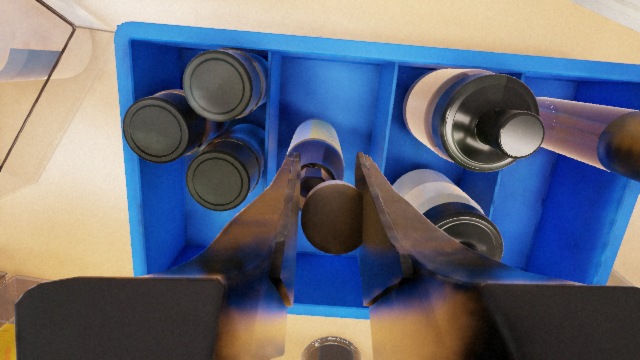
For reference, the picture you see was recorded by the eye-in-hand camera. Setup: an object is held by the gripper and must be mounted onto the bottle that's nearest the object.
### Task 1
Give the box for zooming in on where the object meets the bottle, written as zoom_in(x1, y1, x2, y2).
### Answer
zoom_in(270, 120, 400, 250)
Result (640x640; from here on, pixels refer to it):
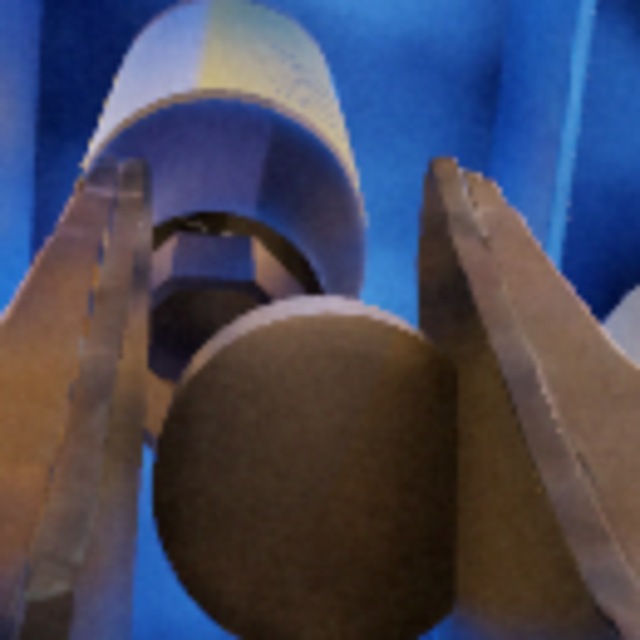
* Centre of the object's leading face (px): [318, 452]
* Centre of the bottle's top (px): [208, 373]
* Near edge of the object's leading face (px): [315, 295]
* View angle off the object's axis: 9 degrees
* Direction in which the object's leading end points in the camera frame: [0.00, -0.07, 1.00]
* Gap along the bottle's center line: 23.7 mm
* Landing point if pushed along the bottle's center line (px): [309, 360]
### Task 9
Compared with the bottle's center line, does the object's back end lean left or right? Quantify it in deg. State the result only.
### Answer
0 degrees
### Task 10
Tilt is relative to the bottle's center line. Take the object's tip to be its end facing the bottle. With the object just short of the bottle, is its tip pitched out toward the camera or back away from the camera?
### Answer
Back away from the camera
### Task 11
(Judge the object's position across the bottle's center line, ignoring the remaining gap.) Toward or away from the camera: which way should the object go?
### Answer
Away from the camera
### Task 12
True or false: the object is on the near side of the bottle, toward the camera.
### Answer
True
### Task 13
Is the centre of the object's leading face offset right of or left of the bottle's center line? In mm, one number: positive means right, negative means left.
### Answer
10.0
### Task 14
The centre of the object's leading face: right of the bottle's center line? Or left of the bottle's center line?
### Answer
Right
